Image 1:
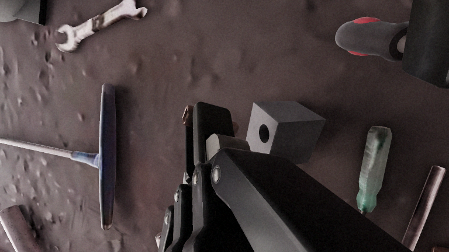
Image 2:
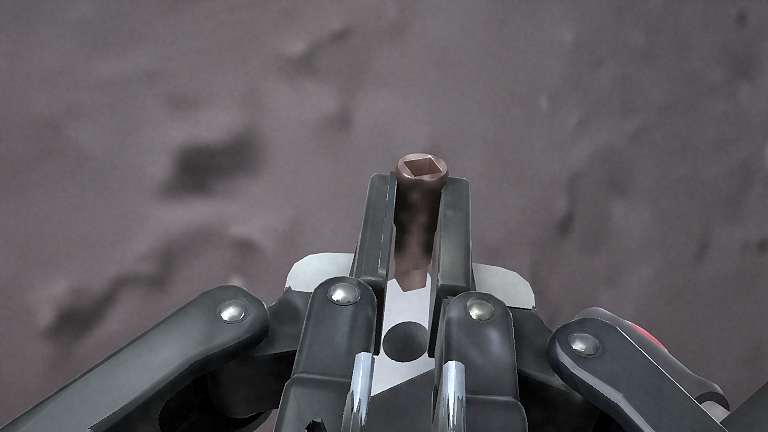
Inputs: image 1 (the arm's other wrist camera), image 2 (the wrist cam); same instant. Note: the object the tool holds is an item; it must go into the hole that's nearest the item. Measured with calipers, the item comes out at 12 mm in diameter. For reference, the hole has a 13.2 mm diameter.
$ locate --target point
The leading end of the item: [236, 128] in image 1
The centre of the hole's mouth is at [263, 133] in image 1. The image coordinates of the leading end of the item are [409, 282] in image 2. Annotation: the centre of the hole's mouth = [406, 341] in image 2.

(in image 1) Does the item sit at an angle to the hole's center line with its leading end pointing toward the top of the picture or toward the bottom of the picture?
Down
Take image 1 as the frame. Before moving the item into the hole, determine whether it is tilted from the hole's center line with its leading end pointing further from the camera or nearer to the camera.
Further
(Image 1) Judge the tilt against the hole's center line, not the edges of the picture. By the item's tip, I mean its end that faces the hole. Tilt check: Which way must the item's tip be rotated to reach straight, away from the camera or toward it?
The tip must be rotated 6° toward the camera.
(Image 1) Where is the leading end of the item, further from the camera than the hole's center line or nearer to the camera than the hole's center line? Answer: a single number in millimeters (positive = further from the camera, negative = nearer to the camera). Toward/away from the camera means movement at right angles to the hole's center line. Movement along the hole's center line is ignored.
-2.6
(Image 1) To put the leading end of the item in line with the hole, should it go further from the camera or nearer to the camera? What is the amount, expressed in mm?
Further, 2.6 mm
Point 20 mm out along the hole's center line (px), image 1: [237, 135]
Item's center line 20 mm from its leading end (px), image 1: [207, 120]
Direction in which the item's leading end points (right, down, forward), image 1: [0.88, 0.24, 0.41]
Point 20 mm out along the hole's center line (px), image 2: [391, 295]
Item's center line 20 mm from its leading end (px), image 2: [416, 217]
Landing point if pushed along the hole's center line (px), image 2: [423, 332]
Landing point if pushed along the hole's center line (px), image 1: [265, 126]
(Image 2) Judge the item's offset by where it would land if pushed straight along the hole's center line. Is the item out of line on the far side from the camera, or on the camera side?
On the far side from the camera, 1.2 mm.
